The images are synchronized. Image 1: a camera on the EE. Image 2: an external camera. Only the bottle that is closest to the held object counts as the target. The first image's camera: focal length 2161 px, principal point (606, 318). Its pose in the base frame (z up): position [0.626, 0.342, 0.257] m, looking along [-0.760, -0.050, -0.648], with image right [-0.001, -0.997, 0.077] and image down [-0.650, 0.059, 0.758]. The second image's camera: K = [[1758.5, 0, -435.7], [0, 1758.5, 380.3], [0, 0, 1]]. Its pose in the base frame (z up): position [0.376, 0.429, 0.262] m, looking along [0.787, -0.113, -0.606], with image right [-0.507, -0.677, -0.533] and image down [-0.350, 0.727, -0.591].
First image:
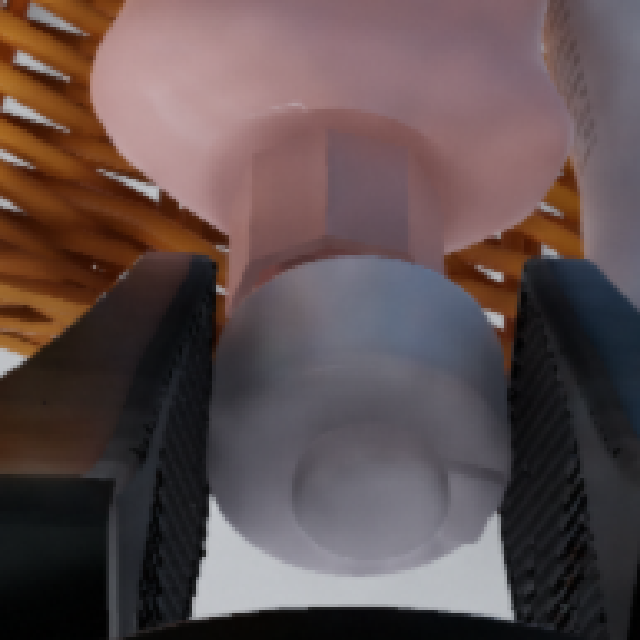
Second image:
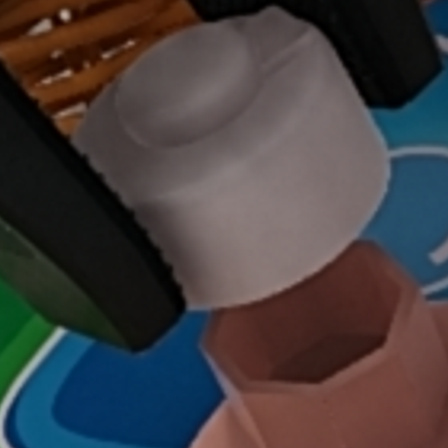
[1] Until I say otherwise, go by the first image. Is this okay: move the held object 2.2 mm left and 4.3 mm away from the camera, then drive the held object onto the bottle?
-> No. Swing the held object's tail end 10° away from the camera, pivoting on its leading end. Then make that move, and slide it straight on.
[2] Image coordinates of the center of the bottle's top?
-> (335, 309)
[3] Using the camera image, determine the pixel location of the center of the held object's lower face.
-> (360, 363)
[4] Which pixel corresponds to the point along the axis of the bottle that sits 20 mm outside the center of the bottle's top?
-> (334, 483)
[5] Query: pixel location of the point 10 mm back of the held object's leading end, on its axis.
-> (359, 440)
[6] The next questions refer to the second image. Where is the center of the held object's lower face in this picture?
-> (256, 215)
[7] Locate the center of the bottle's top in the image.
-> (304, 315)
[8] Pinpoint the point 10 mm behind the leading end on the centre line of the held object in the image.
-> (209, 140)
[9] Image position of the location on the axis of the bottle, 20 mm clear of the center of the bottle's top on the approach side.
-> (242, 177)
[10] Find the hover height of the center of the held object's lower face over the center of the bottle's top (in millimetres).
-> 10.1 mm
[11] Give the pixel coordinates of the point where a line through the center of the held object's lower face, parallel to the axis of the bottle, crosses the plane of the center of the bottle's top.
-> (286, 282)
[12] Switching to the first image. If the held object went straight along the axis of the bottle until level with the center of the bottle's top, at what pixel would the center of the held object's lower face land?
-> (360, 278)
